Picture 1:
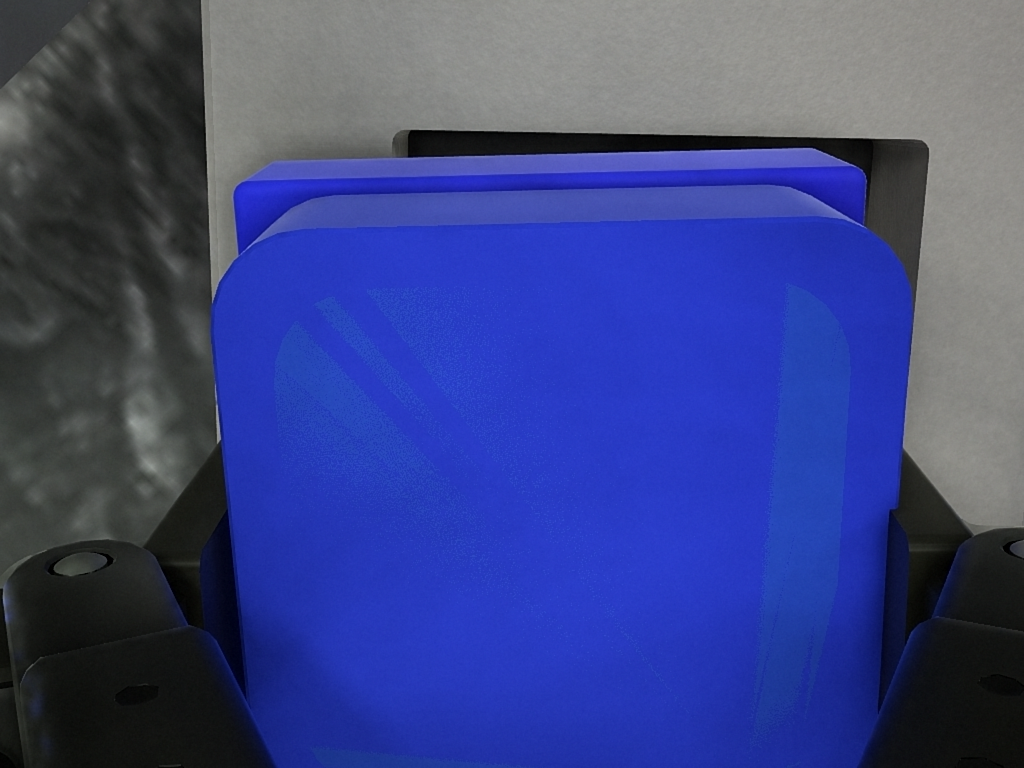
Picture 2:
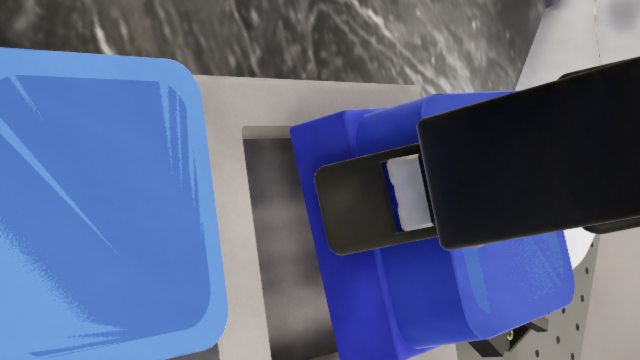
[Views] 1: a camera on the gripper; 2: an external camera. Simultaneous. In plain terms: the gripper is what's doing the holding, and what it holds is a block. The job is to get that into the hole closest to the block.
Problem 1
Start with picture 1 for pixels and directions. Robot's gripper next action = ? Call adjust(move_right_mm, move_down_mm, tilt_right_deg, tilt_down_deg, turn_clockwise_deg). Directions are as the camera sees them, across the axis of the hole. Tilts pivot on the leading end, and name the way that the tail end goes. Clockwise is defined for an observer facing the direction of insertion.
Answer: adjust(13.2, -1.0, -1, -4, 2)
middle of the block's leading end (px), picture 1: (547, 418)
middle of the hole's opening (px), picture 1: (649, 396)
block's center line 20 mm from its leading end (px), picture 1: (555, 479)
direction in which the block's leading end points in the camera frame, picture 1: [-0.01, -0.29, 0.96]
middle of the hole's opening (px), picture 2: (335, 243)
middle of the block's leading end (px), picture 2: (384, 232)
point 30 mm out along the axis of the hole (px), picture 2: (429, 231)
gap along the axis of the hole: 7 mm
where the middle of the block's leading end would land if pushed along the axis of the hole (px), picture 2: (362, 235)
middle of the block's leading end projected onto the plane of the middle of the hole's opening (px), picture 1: (545, 404)
